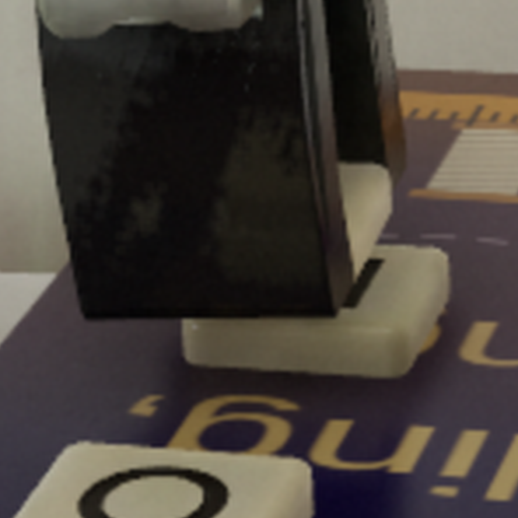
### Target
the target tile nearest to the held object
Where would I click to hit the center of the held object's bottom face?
(261,245)
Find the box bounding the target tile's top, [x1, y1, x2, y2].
[175, 232, 453, 331]
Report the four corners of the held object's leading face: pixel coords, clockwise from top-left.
(177,201), (395,208), (351,292), (123,283)
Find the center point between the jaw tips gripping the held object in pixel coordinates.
(249,239)
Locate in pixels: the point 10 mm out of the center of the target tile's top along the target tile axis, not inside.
(312,169)
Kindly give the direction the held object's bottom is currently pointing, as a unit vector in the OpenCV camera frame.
[0.05, 0.94, 0.34]
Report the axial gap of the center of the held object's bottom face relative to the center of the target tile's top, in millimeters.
2.7
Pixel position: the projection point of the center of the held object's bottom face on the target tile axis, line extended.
(316,250)
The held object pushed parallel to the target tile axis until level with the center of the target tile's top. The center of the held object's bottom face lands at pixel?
(263,275)
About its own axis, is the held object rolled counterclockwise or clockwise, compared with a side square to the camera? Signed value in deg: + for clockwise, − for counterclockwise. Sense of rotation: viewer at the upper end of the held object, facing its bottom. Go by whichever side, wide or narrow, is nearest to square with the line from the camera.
13.6
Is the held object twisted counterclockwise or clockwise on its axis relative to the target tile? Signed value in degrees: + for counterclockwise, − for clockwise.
1.9
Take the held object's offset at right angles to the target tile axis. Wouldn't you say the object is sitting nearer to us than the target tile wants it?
No
